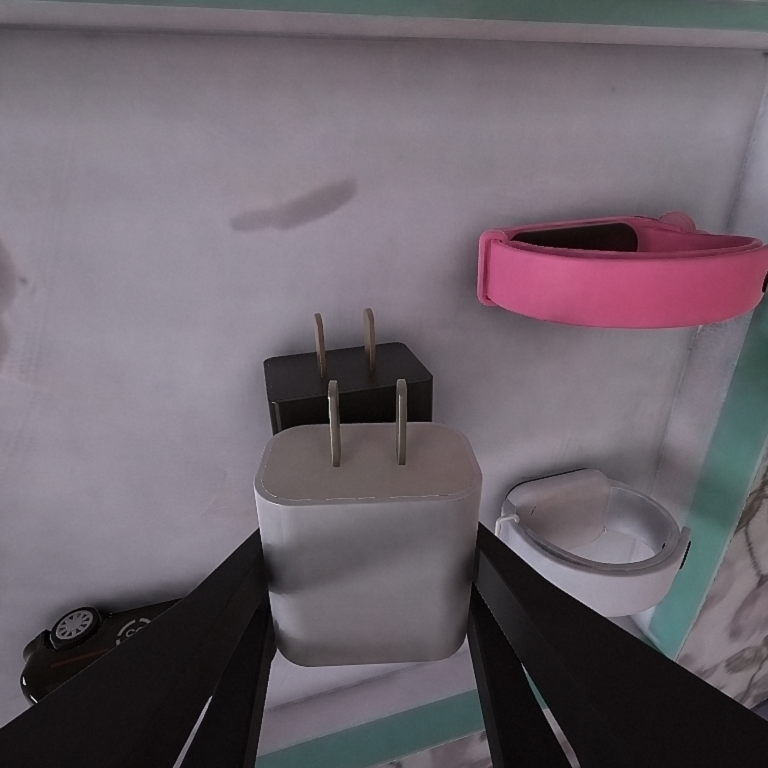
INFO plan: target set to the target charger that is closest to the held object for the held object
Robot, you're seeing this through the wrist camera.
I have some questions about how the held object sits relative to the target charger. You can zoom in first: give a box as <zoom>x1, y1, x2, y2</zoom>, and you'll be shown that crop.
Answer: <zoom>160, 260, 570, 670</zoom>
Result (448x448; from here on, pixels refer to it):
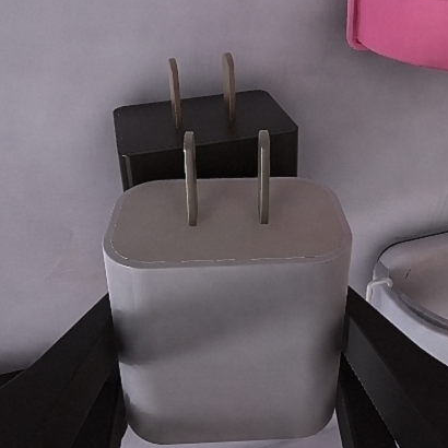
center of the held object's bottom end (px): (228, 259)
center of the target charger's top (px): (219, 240)
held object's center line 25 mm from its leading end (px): (230, 348)
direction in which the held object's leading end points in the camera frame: [-0.05, -0.42, 0.91]
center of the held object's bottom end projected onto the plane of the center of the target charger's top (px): (220, 239)
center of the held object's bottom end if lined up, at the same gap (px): (226, 260)
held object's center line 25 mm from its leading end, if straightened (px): (260, 346)

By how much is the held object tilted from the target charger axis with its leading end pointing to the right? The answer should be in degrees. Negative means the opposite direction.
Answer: 12

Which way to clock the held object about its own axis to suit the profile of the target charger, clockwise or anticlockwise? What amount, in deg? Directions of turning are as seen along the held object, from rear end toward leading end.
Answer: anticlockwise, 1°

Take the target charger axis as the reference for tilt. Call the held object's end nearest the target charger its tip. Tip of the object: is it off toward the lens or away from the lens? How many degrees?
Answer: Away from the lens, 4°

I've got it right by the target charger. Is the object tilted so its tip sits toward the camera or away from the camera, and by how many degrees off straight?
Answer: Tip away from the camera, 4°

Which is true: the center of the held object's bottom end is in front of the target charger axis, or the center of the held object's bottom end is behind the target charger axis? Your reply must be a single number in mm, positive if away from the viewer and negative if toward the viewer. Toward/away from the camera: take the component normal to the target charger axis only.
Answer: -0.1
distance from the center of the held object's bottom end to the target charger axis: 0.4 mm
